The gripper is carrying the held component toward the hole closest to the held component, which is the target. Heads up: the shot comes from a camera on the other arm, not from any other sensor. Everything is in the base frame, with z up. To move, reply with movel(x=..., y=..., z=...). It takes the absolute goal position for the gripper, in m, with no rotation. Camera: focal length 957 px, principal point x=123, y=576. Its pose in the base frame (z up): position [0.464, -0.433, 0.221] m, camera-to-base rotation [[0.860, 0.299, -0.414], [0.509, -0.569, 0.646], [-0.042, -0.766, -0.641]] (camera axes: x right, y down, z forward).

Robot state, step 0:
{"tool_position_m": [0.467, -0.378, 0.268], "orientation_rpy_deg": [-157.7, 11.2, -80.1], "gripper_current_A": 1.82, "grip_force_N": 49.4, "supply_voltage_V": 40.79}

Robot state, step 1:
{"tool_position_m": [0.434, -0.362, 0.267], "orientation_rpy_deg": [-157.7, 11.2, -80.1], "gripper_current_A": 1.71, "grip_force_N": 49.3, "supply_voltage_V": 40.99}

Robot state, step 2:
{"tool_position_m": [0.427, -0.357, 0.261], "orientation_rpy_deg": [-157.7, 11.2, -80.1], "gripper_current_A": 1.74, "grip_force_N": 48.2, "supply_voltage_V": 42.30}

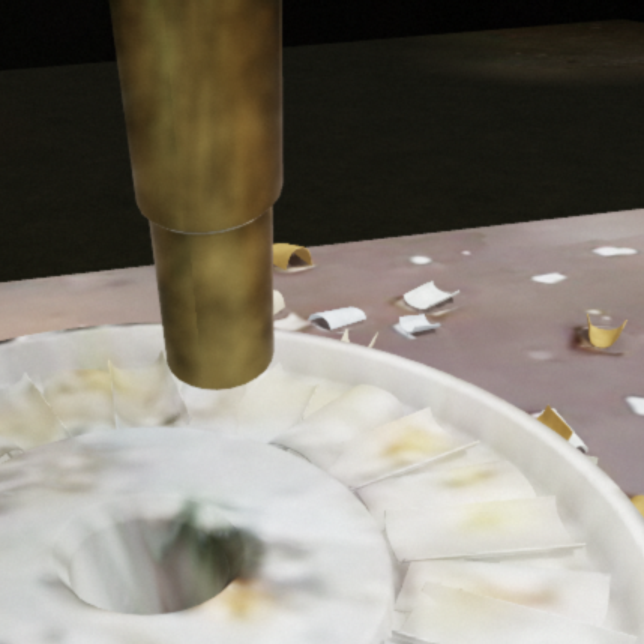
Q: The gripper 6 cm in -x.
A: movel(x=0.367, y=-0.357, z=0.261)
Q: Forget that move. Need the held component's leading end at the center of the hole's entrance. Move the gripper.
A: movel(x=0.422, y=-0.367, z=0.236)
